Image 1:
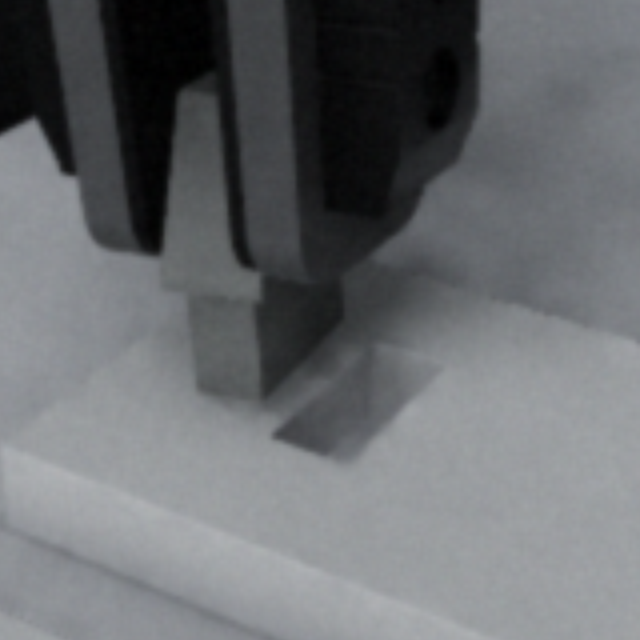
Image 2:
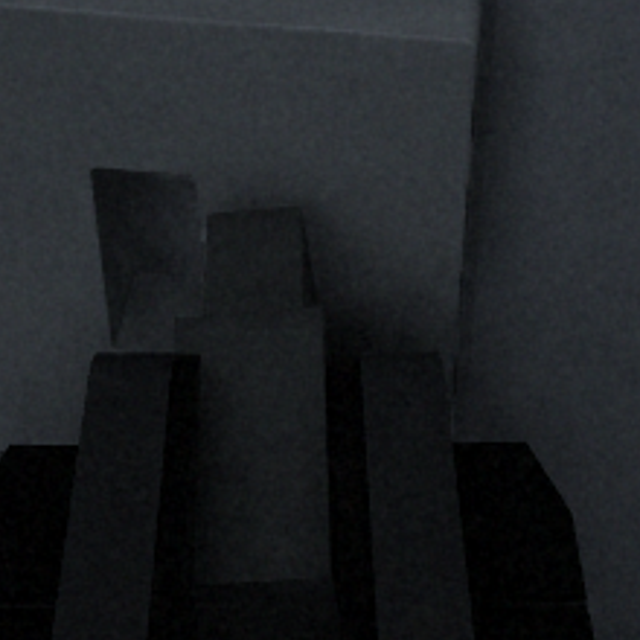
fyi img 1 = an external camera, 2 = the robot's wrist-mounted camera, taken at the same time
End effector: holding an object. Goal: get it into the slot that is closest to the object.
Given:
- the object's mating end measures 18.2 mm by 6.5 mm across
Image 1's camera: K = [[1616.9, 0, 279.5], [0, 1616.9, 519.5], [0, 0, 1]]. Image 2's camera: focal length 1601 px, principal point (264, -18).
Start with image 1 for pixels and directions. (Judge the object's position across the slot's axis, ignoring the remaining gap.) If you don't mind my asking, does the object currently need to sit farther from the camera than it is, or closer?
closer
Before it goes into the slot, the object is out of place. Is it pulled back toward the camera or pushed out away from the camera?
Pushed out
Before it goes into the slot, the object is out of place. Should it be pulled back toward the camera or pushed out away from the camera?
Pulled back
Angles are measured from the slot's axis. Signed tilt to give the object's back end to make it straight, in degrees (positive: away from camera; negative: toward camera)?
-5°
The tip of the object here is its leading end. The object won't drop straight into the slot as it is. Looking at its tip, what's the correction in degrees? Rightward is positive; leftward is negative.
-6°
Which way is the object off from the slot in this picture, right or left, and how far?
Left, 8.2 mm
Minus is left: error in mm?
-8.2 mm
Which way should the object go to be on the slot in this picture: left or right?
right
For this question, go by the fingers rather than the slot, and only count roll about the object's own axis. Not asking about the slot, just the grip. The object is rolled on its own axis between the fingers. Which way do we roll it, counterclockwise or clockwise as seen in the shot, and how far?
Clockwise, 6°
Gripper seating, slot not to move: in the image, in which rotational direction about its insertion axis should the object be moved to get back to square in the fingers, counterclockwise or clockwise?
Clockwise
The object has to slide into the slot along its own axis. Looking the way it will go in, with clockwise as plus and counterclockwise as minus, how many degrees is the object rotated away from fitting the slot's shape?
-6°
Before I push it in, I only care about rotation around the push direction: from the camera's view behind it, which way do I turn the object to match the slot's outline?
Clockwise
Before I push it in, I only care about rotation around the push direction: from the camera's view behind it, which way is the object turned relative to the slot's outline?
Counterclockwise
